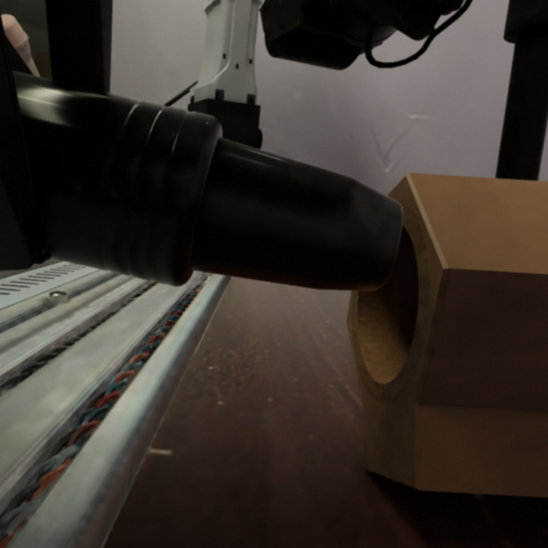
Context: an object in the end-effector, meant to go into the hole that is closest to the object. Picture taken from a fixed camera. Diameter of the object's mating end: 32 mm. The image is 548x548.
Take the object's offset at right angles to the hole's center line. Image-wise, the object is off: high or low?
High
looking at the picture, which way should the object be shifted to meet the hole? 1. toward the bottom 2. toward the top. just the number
1
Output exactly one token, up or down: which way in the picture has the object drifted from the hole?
up
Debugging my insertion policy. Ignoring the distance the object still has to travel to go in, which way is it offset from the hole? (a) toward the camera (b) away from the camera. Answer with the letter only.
a
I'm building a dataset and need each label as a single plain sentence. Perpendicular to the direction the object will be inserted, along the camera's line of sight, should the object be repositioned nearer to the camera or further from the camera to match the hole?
It should be repositioned further from the camera.
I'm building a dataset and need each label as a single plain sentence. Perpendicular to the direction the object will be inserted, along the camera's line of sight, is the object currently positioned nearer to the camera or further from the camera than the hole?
It is positioned nearer to the camera.
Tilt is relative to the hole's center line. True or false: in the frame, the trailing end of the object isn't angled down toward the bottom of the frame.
True
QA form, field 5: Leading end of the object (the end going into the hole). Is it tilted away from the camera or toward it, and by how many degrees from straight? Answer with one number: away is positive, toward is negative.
-3.5°
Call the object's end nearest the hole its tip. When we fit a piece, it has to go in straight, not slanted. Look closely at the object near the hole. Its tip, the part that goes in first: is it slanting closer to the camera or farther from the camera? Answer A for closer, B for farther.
A
